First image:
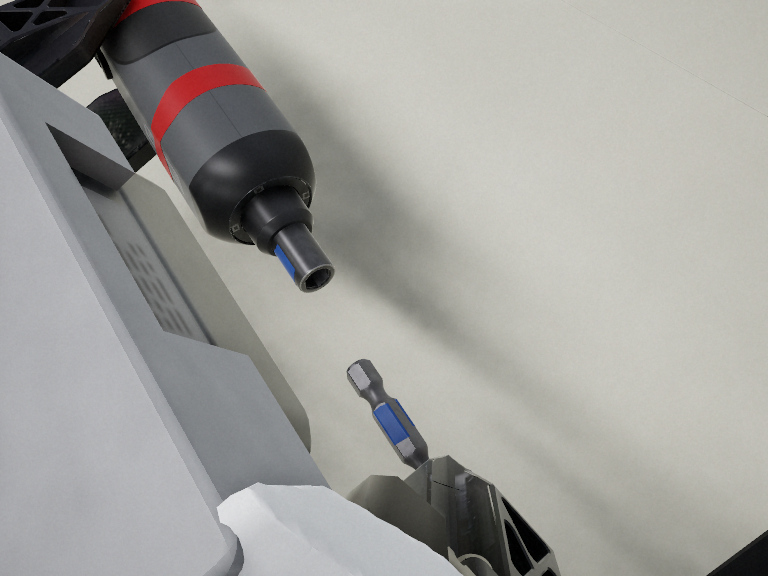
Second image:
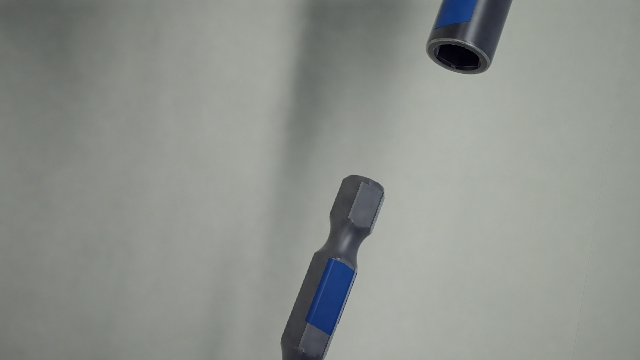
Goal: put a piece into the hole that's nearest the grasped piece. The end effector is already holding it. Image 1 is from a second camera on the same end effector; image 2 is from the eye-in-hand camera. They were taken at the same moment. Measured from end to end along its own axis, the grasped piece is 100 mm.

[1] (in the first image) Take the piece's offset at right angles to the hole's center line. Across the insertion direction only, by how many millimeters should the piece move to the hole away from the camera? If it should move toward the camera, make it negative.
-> -5.1 mm
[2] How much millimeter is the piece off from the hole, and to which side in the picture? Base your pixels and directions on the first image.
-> 4.1 mm to the left
